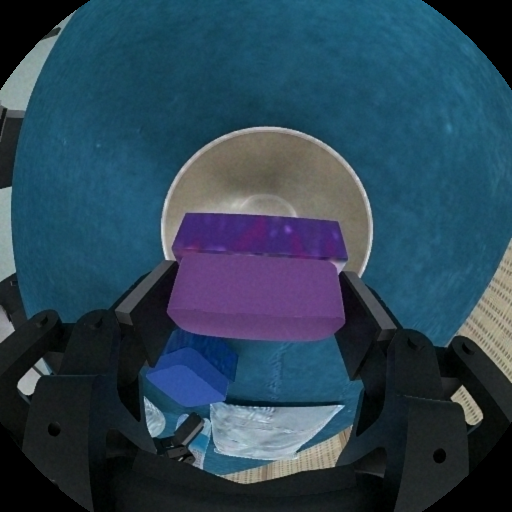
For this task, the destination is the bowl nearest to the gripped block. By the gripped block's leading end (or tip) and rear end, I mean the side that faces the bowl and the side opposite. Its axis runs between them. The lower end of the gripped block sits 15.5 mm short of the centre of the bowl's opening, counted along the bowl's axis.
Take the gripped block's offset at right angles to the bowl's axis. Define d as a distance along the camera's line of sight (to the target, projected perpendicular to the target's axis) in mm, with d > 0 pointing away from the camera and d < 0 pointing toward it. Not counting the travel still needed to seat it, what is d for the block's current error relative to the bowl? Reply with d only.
-5.5

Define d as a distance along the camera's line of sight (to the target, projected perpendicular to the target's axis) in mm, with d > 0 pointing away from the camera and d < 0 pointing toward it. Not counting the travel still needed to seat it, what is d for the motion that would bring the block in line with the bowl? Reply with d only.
5.5

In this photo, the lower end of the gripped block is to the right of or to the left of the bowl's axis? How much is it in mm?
Left, 3.0 mm

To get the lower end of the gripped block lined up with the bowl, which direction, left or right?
Right

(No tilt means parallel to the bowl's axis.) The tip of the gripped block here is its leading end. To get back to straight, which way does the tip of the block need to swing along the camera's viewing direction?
Away from the camera

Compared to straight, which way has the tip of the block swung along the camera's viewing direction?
Toward the camera
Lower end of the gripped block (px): (260, 242)
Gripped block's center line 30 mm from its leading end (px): (256, 305)
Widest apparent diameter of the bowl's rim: 206 px
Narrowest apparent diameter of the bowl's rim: 198 px
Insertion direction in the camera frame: [0.05, -0.36, 0.93]
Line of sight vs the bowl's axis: 17 degrees
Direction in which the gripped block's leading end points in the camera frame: [0.06, -0.79, 0.61]
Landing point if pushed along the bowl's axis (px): (261, 233)
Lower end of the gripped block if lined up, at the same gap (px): (266, 254)
